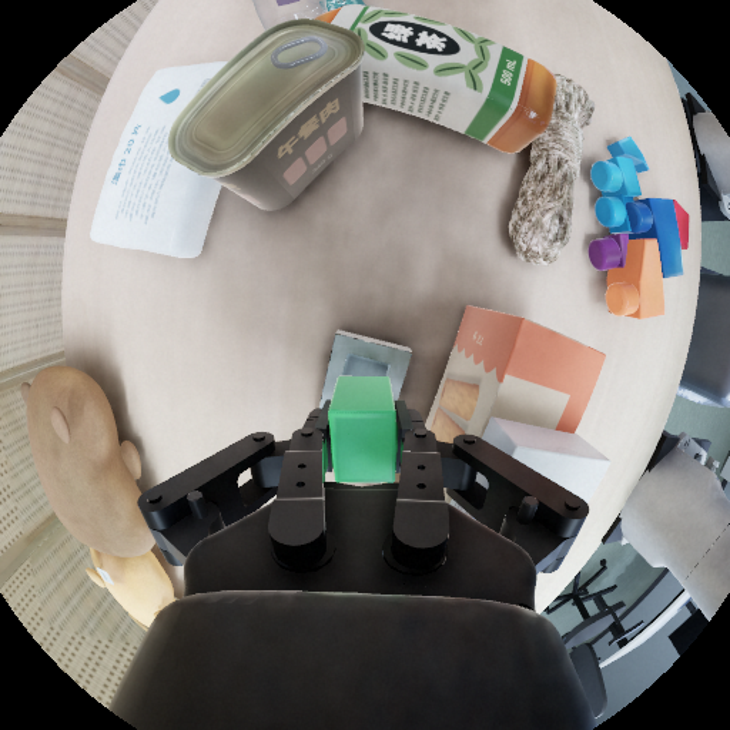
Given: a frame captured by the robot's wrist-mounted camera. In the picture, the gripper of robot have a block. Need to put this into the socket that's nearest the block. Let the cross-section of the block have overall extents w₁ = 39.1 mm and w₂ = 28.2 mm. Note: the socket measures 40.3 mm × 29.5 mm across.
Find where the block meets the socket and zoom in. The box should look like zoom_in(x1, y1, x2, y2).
zoom_in(310, 300, 460, 450)
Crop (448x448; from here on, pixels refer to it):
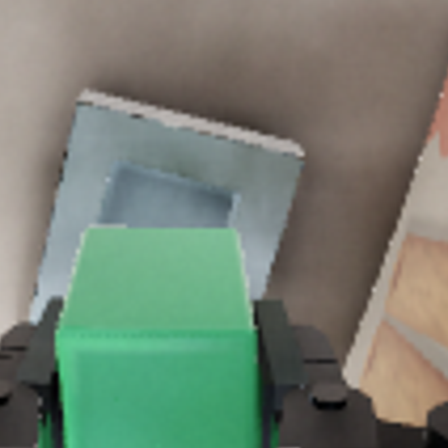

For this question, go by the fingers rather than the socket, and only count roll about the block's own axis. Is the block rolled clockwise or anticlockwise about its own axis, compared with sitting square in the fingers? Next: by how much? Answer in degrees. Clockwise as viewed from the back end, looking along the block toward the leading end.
2 degrees anticlockwise

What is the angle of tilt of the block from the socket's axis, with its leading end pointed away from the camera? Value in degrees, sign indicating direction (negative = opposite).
-4

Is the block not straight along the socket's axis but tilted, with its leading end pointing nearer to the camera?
Yes

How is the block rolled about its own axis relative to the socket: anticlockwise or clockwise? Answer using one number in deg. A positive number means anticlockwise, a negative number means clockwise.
15

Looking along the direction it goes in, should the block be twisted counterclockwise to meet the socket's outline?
No.

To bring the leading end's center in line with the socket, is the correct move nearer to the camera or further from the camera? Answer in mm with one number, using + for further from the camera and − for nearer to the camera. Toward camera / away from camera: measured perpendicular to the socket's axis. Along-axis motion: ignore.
0
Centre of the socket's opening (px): (157, 261)
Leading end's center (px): (165, 322)
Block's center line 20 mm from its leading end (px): (163, 378)
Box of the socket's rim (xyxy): [72, 158, 245, 355]
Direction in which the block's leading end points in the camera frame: [0.01, -0.33, 0.94]
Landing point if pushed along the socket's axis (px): (166, 261)
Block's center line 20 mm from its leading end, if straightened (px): (164, 371)
